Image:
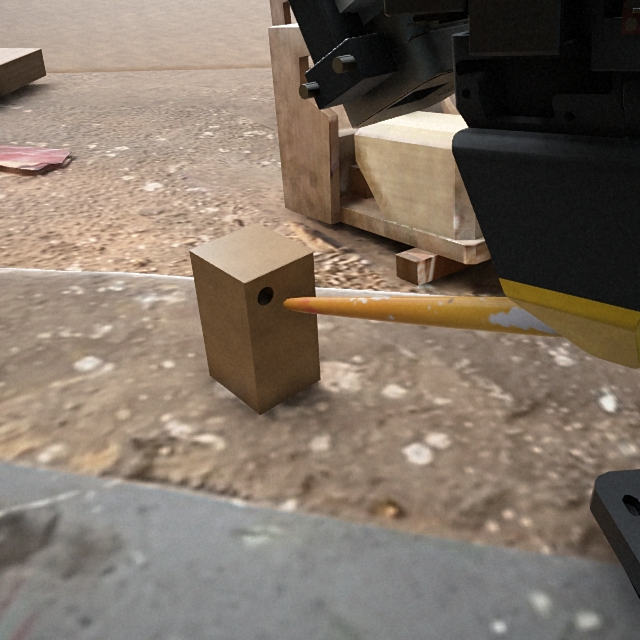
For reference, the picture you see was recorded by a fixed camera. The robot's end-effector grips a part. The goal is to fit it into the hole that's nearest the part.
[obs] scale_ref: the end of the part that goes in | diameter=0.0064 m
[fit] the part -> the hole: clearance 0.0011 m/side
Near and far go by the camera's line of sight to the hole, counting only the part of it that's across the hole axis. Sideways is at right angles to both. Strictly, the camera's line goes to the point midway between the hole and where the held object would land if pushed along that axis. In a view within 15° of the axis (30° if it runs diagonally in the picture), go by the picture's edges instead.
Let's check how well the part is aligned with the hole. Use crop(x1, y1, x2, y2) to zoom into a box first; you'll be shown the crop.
crop(220, 260, 320, 360)
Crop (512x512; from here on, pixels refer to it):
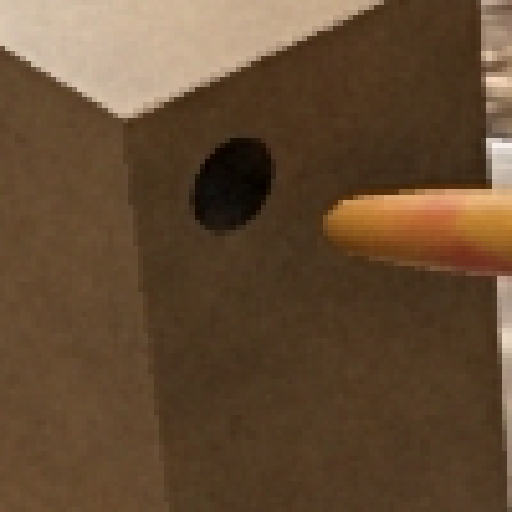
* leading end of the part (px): (332, 225)
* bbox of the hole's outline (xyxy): [191, 136, 274, 233]
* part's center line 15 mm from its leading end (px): (444, 231)
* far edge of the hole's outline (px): (264, 203)
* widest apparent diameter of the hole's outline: 104 px
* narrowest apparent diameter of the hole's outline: 73 px
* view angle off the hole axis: 46°
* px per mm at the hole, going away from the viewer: 8.5
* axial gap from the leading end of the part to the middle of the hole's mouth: 5.7 mm
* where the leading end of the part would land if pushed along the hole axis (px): (289, 199)

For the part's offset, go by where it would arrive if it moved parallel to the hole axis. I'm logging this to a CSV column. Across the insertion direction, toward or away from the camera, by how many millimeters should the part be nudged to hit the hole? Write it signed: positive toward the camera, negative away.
6.6

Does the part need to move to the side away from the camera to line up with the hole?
No

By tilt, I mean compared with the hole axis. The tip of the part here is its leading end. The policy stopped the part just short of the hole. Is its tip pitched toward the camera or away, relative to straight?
Its tip is pitched away from the camera.

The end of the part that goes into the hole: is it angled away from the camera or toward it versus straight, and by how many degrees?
Away from the camera, 14°

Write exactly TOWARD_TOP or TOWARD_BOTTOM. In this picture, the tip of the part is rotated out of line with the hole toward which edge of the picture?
TOWARD_BOTTOM
